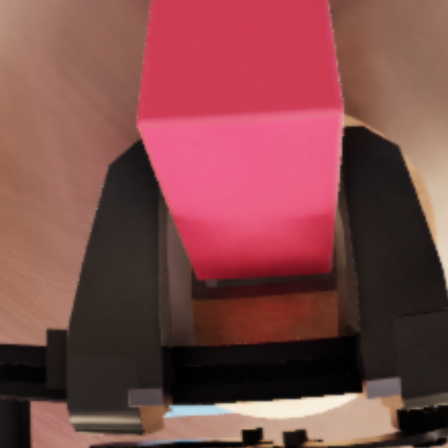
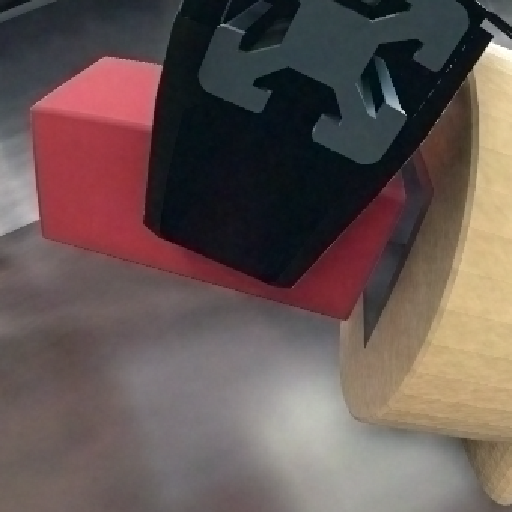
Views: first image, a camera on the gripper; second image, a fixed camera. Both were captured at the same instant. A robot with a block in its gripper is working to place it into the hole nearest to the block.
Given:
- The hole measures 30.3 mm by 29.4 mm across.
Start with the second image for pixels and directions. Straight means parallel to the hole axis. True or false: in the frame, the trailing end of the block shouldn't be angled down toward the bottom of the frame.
False
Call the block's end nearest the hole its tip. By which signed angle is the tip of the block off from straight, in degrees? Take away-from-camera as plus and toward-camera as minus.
+2°
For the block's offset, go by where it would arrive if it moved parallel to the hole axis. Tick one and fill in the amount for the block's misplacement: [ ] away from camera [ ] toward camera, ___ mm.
Toward camera, 2.0 mm
